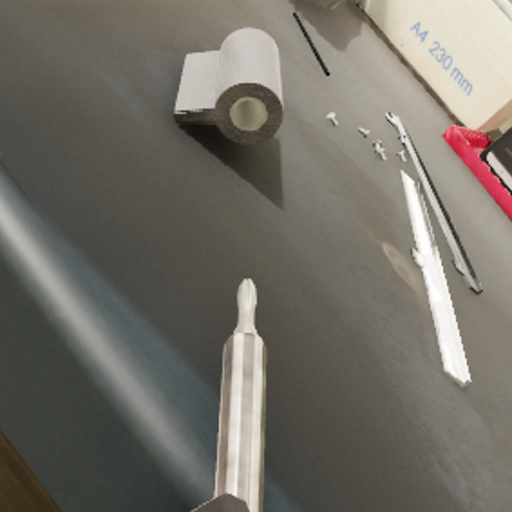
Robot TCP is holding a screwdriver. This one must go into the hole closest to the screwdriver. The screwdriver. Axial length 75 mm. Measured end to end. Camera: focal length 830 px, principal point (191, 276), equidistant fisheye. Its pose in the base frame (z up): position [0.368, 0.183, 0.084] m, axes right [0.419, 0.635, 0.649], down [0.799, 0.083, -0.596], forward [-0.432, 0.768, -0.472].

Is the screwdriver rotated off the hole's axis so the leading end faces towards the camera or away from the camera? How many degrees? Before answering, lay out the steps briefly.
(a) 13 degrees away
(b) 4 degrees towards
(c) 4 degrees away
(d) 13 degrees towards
If it were straight, the screwdriver would be seen about 35° from end-on
It's seen about 48° from end-on
Its tail end leans 48 - 35 = 13° away from the camera, so its leading end points towards the camera
Answer: d
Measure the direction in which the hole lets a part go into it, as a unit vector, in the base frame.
[-0.78, 0.62, 0.00]
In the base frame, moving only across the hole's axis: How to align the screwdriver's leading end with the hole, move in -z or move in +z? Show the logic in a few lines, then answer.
Move right ≈ -0.3 mm, along [0.46, 0.58, 0.67]
Move away from the camera ≈ 6.4 mm, along [0.41, 0.52, -0.74]
z: -0.3 × 0.67 + 6.4 × -0.74 = -4.9 mm
Answer: -z
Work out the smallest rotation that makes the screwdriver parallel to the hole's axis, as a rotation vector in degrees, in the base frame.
[-6, -8, -8]
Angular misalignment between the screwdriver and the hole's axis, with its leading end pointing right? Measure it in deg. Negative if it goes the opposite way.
1
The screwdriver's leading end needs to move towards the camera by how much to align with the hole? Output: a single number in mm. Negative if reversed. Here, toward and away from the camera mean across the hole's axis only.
-6.4
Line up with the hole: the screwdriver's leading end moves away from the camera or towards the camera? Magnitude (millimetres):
6.4 mm away
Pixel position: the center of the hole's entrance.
(248, 114)
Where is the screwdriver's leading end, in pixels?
(247, 280)
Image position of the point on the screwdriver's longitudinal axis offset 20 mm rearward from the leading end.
(244, 371)
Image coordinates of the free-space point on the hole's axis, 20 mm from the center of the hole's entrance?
(248, 146)
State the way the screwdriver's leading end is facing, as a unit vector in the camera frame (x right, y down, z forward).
[0.07, -0.74, 0.67]
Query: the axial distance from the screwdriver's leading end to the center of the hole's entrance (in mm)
87.2
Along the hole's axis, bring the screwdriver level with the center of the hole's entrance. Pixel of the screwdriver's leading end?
(250, 92)
